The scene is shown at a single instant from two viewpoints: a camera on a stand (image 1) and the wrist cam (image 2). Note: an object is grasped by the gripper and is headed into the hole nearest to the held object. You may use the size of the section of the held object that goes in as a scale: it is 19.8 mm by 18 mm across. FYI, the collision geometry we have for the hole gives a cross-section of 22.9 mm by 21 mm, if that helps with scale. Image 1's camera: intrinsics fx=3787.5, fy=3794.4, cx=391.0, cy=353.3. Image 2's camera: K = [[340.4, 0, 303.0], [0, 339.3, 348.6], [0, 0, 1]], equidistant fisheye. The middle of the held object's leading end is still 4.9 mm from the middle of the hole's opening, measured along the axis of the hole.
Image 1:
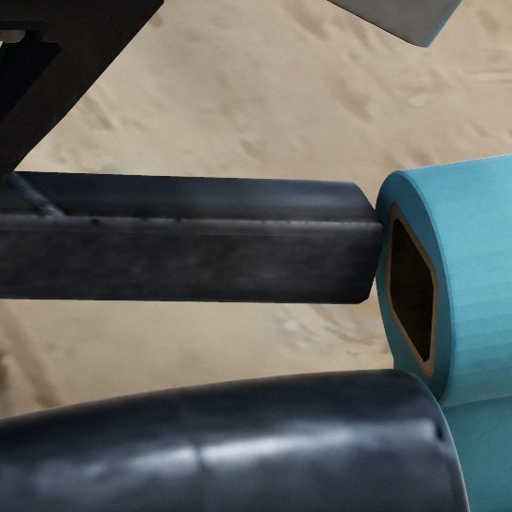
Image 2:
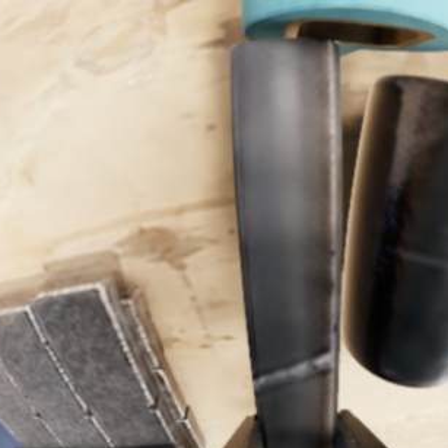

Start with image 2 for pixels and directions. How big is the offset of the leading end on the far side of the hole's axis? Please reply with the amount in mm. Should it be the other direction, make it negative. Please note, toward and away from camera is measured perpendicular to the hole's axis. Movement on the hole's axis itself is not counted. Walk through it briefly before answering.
Image 2: leading end at [284, 51], hole at [354, 34]
Image 1: leading end at [362, 242], hole at [411, 290]
Let g be the gap along the axis, d the offset away from image 2's camera, and s the offset to the right in image 2
s ≈ -13.7 mm
In image 2 it looks 3.7 mm out along the axis: 0.98 g + 0.2 d + 0.02 s = 3.7
In image 1 it looks -10.2 mm across the axis (down is positive): 0.87 d + 0.49 s = -10.2
Solving: g = 4.9 mm, d = -4.0 mm
So: -4.0
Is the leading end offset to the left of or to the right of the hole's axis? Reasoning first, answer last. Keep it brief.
Leading end at [284, 51], hole at [354, 34]
Gap along the axis ≈ 4.9 mm
Pushed straight in, it lands at [284, 29]
Its miss has a component of 70.2 px left
Scale that way ≈ 5.12 px/mm
Offset = 70.2 / 5.12 = 13.7 mm
So: Left
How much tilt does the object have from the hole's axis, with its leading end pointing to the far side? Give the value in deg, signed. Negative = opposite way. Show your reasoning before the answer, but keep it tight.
If it were straight, the object would be seen about 81° from end-on
It's seen about 70° from end-on
Its rear end leans 81 - 70 = 11° to the near side, so its leading end points to the far side
So: 11
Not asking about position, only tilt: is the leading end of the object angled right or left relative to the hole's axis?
Left
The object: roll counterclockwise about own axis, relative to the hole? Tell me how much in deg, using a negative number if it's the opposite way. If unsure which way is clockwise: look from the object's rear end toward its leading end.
1
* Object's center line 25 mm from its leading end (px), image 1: [238, 240]
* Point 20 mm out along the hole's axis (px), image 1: [309, 306]
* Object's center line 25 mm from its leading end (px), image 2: [288, 167]
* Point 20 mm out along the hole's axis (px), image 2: [352, 120]
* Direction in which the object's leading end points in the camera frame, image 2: [-0.02, -0.86, -0.50]
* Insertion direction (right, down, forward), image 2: [0.00, -0.75, -0.66]
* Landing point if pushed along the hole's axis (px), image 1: [387, 238]
